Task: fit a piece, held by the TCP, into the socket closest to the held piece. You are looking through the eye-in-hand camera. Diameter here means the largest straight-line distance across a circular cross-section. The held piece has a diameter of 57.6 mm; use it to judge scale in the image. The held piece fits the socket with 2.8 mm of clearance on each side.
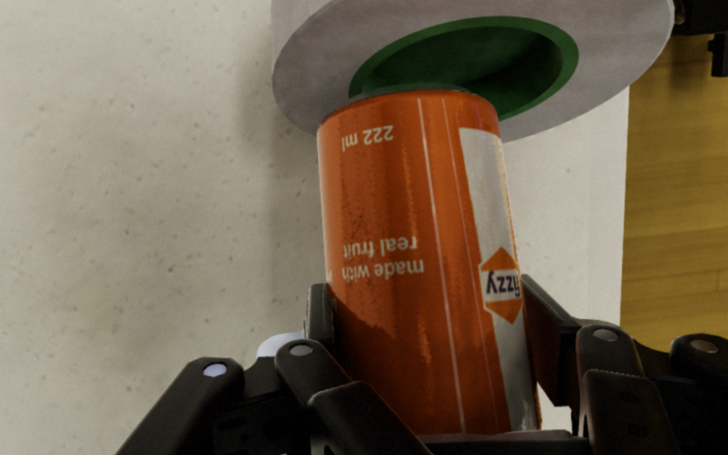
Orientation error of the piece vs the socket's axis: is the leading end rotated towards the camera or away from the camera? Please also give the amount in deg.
Towards, 6.9°
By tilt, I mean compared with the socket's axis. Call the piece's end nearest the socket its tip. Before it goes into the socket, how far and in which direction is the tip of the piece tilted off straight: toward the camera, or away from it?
6.9° toward the camera
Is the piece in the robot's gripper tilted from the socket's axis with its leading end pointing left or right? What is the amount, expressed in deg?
Right, 0.8°
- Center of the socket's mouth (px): (458, 86)
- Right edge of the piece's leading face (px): (478, 99)
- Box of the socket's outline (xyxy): [362, 26, 563, 128]
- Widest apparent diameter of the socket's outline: 204 px
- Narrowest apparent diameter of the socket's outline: 94 px
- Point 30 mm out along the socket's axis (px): (472, 173)
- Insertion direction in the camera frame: [-0.06, -0.94, 0.33]
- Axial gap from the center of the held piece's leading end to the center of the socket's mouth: 5.5 mm
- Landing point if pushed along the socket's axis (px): (401, 95)
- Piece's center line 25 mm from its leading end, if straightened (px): (411, 182)
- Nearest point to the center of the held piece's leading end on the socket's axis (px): (461, 101)
